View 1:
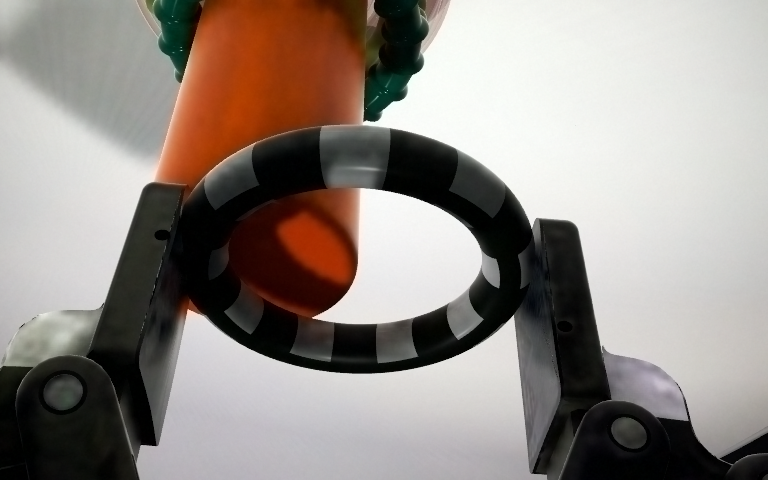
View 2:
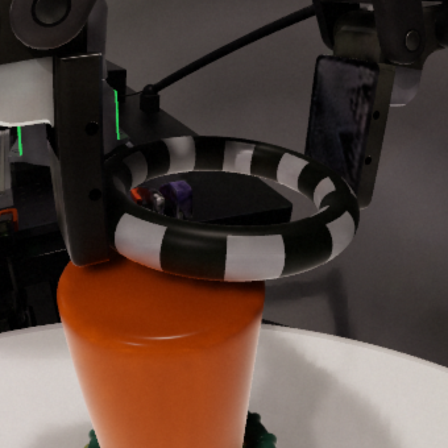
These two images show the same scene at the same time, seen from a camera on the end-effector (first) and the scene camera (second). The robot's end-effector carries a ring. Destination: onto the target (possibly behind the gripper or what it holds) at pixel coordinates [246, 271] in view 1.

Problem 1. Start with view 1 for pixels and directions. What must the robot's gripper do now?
Move the ring 18.6 mm left and 14.1 mm away from the camera. Then push it straight on.

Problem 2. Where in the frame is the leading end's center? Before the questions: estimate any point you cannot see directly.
(356, 242)

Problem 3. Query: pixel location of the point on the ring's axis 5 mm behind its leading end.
(355, 265)

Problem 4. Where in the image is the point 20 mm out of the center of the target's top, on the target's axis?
(232, 363)

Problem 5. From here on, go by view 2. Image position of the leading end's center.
(221, 211)

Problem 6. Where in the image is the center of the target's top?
(160, 268)

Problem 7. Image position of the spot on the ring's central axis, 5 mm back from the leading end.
(223, 190)

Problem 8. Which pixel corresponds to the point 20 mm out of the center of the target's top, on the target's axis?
(159, 166)

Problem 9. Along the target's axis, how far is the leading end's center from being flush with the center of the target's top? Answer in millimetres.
2.4 mm

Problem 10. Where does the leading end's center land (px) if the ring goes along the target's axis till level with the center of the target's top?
(220, 220)

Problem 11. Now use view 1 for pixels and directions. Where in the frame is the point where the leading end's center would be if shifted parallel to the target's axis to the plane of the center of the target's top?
(356, 232)
